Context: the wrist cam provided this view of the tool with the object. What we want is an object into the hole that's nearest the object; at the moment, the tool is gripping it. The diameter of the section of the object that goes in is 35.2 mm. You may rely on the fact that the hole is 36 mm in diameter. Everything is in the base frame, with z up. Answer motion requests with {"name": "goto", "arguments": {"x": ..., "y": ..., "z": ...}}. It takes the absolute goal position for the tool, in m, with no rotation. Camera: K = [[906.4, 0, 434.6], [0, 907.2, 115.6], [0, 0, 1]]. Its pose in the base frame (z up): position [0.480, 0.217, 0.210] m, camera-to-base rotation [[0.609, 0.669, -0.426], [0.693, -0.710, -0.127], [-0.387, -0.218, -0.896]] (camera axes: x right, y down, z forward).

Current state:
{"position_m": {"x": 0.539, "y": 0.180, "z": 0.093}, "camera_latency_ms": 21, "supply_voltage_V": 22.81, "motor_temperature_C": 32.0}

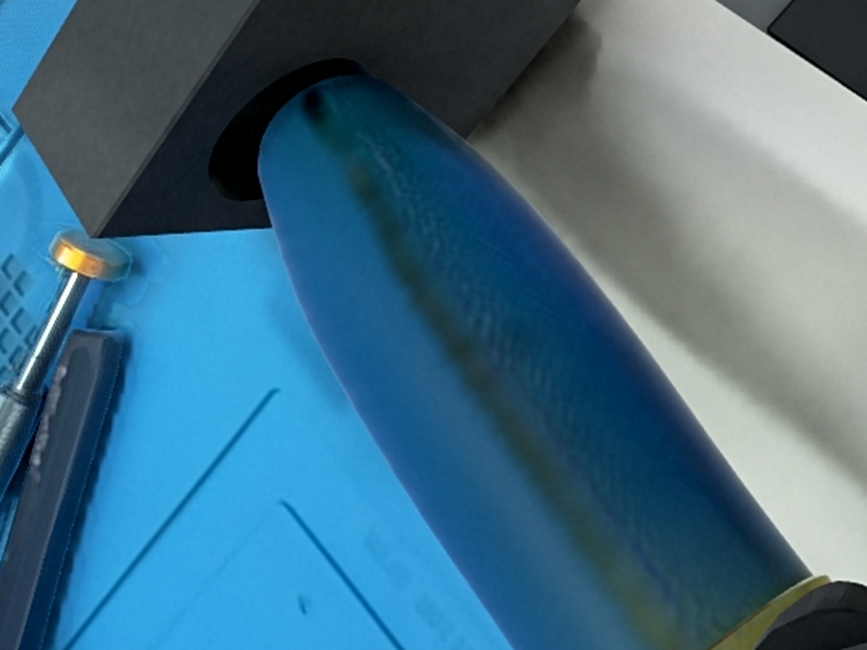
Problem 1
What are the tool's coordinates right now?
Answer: {"x": 0.539, "y": 0.180, "z": 0.093}
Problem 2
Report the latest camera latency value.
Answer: 21 ms
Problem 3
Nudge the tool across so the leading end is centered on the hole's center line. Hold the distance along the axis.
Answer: {"name": "goto", "arguments": {"x": 0.539, "y": 0.176, "z": 0.096}}
